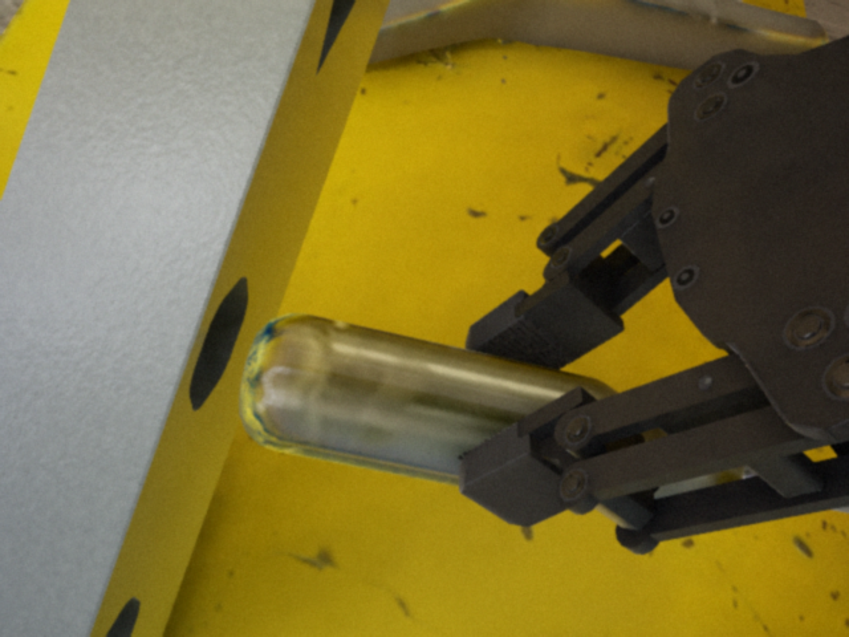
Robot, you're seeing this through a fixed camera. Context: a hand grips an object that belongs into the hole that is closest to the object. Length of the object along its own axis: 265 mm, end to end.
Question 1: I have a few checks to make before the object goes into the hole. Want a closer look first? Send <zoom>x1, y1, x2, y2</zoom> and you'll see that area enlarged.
<zoom>120, 120, 540, 540</zoom>
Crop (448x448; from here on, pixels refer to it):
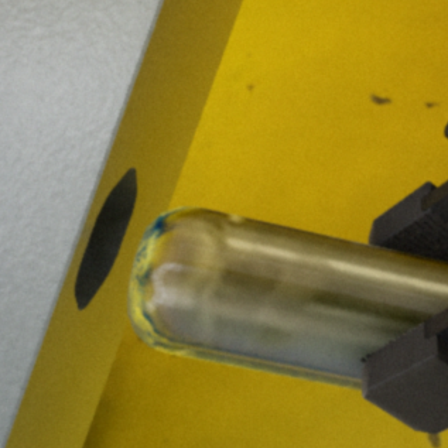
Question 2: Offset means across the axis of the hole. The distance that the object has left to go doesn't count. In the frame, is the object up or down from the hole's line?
It's down from the line in the frame.
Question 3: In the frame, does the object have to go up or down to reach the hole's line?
It has to go up in the frame.
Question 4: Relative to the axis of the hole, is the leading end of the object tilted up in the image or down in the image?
down
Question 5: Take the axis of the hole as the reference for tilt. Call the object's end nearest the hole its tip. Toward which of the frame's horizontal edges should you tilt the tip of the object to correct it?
Toward the top edge
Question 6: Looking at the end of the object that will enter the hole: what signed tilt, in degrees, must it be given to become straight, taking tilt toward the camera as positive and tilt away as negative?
-6°
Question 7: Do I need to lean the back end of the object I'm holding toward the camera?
Yes.
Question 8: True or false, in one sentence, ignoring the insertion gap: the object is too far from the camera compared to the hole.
False, it is not too far from the camera.
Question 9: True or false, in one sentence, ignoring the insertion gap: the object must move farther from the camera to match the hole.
True, it must move farther from the camera.
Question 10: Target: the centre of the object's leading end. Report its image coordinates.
[133, 269]
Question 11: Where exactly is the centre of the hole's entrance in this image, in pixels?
[107, 238]
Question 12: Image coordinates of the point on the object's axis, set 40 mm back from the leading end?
[340, 312]
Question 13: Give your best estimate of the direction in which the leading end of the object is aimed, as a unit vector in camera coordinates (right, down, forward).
[-0.97, -0.22, -0.13]
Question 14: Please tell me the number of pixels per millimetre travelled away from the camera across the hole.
1.1
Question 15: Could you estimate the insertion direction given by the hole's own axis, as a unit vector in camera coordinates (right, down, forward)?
[-0.94, -0.34, -0.01]
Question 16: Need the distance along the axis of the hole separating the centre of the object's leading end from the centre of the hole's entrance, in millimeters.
7.8 mm
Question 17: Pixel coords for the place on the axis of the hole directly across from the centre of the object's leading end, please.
[145, 252]
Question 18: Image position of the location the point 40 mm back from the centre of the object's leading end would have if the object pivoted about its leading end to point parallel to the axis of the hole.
[335, 342]
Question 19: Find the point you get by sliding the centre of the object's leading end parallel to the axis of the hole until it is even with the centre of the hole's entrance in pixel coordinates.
[94, 254]
